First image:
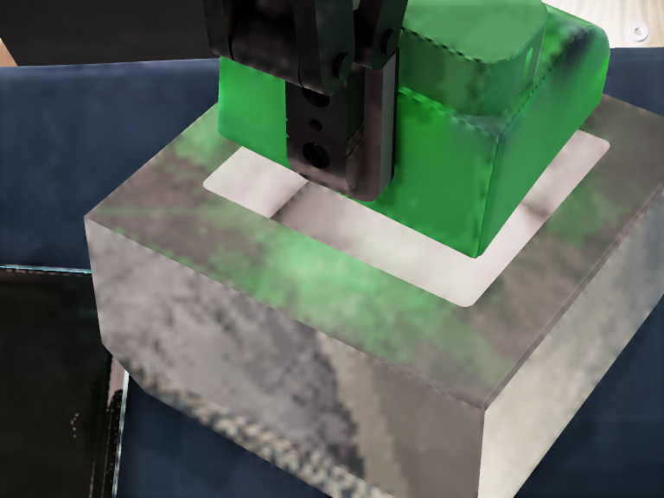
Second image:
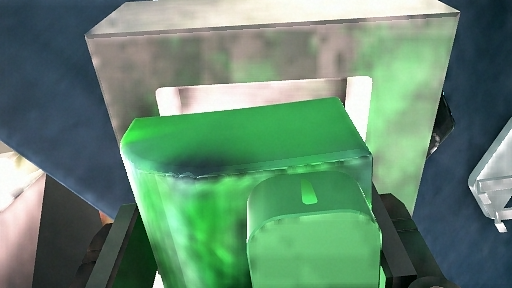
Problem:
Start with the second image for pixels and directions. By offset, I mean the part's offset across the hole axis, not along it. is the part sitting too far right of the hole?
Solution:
no
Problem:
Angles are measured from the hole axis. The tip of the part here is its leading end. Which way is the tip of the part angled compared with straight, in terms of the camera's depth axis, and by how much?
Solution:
Away from the camera, 6°
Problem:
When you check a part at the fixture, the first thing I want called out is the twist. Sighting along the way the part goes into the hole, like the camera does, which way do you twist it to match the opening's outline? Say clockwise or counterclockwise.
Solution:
clockwise
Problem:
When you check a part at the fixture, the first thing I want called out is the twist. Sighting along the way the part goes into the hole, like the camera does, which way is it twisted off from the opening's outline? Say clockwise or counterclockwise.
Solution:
counterclockwise
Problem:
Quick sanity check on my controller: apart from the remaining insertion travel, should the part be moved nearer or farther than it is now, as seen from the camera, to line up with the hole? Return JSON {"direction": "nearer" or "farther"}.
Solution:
{"direction": "nearer"}
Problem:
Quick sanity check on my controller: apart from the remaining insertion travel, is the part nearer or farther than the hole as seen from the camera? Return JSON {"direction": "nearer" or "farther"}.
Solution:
{"direction": "farther"}
